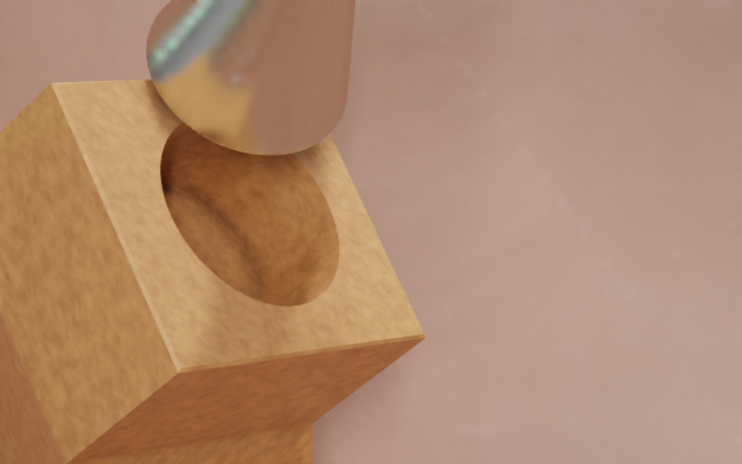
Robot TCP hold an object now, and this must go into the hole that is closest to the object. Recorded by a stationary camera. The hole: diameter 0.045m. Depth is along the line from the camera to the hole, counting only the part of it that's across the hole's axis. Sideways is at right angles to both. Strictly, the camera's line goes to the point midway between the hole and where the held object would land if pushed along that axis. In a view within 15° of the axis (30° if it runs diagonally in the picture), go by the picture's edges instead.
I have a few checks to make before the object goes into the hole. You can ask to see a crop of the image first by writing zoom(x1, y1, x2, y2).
zoom(0, 0, 430, 430)
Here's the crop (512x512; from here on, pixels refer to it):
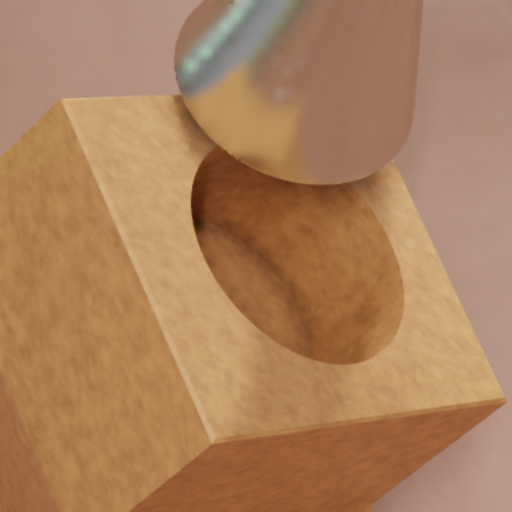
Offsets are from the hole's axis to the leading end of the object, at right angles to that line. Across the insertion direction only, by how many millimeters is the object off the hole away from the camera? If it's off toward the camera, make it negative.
+17.9 mm
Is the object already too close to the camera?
No
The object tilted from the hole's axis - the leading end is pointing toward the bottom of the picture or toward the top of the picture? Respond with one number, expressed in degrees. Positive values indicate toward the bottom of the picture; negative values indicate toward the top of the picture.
14
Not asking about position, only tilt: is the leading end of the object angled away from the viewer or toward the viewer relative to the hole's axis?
away
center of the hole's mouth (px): [299, 249]
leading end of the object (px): [294, 83]
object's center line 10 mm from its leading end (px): [312, 48]
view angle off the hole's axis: 51°
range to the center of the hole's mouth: 57.9 cm
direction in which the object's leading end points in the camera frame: [-0.33, 0.55, 0.77]
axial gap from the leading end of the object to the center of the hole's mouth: 8.9 mm
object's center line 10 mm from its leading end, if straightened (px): [329, 52]
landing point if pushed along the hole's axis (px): [264, 110]
